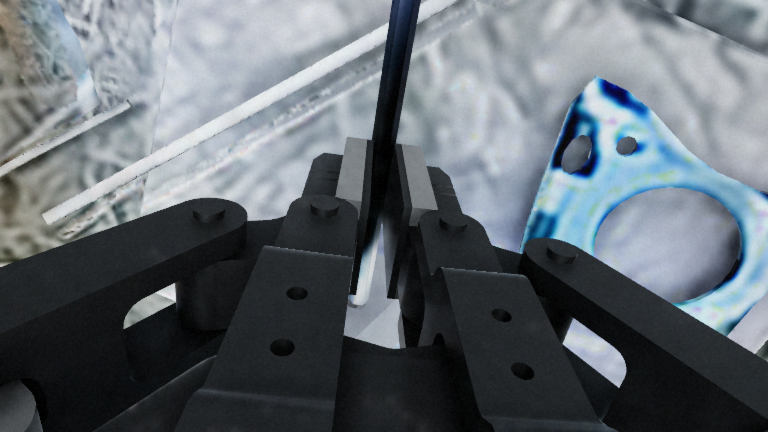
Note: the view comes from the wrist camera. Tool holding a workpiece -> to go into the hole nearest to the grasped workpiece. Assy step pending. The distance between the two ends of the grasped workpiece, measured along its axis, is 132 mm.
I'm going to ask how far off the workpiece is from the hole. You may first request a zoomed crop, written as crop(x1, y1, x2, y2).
crop(290, 210, 460, 380)
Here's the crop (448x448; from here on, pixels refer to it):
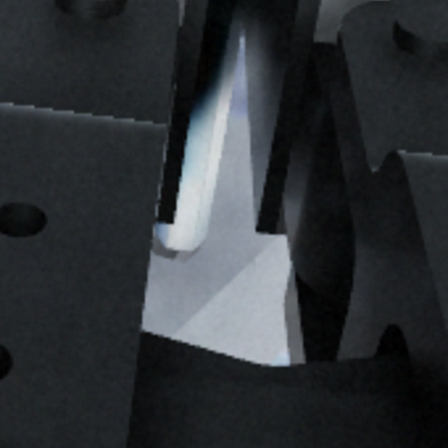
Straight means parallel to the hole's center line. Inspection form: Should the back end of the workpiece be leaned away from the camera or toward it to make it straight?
The back end should be leaned 5° away from the camera.
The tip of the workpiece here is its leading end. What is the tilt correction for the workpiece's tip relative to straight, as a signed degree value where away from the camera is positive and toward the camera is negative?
-5°
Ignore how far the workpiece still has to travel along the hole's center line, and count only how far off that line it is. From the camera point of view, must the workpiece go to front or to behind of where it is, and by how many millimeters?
To behind, 5.2 mm
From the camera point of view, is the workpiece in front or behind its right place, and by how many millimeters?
In front, 5.2 mm
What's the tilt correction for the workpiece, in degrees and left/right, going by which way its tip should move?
9° left
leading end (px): (180, 234)
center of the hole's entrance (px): (171, 241)
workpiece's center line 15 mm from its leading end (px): (196, 132)
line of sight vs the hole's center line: 51°
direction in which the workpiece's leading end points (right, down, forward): [-0.15, 0.83, 0.55]
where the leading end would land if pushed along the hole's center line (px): (166, 269)
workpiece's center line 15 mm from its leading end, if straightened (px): (218, 132)
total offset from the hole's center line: 5.3 mm
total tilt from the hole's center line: 10°
